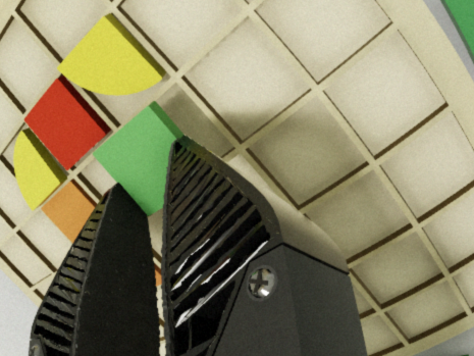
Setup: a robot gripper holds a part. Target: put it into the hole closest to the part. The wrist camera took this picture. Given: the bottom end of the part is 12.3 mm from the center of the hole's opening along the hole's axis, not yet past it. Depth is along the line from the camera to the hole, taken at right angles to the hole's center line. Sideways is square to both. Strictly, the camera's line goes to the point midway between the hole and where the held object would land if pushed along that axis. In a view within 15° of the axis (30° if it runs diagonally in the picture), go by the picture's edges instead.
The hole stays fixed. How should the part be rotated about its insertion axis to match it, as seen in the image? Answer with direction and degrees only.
counterclockwise 2.0 degrees
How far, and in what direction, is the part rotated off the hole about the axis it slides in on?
2.0 degrees clockwise
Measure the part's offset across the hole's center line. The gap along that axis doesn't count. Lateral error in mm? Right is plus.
-1.8 mm
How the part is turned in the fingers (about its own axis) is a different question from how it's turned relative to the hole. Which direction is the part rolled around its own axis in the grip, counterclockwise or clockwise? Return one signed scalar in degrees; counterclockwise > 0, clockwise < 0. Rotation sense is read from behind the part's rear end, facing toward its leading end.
+0.3
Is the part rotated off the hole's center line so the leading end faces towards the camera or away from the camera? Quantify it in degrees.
Away, 0.6°
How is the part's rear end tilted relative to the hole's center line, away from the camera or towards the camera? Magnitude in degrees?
Towards, 0.6°
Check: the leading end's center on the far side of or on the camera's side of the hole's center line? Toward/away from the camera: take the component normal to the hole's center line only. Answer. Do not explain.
Far side
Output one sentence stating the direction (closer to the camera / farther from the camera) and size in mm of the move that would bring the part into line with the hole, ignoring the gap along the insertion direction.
Move it 2.4 mm closer to the camera.
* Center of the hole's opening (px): (176, 140)
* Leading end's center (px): (153, 158)
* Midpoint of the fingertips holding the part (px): (157, 165)
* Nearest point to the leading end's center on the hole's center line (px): (162, 157)
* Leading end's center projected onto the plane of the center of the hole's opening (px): (167, 141)
